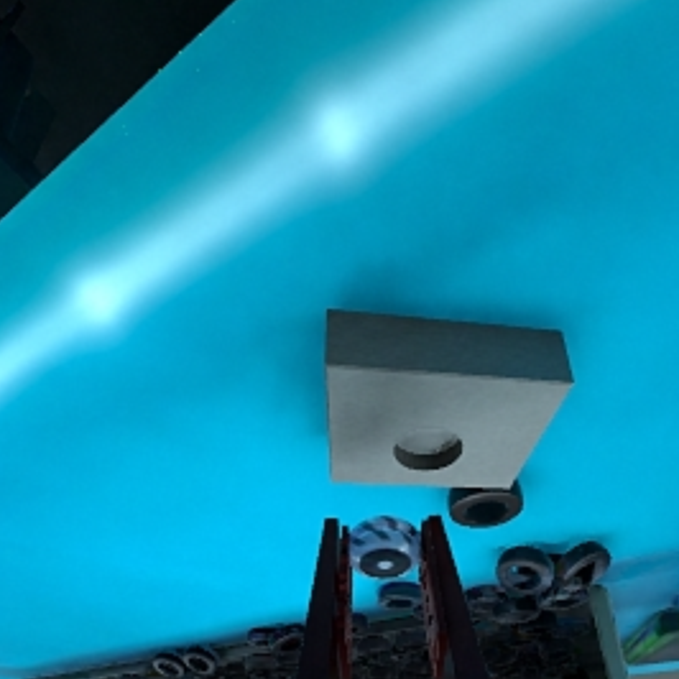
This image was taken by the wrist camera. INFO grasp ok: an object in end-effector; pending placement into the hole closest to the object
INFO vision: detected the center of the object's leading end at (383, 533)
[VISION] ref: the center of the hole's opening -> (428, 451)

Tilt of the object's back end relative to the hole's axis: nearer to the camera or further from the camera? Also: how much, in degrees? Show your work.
If it were straight, the object would be seen about 64° from end-on
It's seen about 52° from end-on
Its back end leans 64 - 52 = 12° nearer to the camera, so its leading end points further from the camera
=> 12 degrees nearer
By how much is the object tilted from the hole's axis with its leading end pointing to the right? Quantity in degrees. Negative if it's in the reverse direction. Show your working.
Leading end at (383, 533)
10 mm back along its center line: (385, 559)
If it were straight, that would be at (384, 562)
The difference has a component of 0.9 px to the right
At about 3.33 px/mm, that's 0.9 / 3.33 = 0.3 mm
Its back end leans asin(0.3 / 10) = 2° that way, so its leading end points to the left
=> -2
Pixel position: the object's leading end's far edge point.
(386, 551)
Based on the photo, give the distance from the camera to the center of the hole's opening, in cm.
16.2 cm
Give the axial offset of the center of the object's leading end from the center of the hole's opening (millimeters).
31.4
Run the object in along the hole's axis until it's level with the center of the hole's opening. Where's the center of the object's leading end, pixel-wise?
(381, 449)
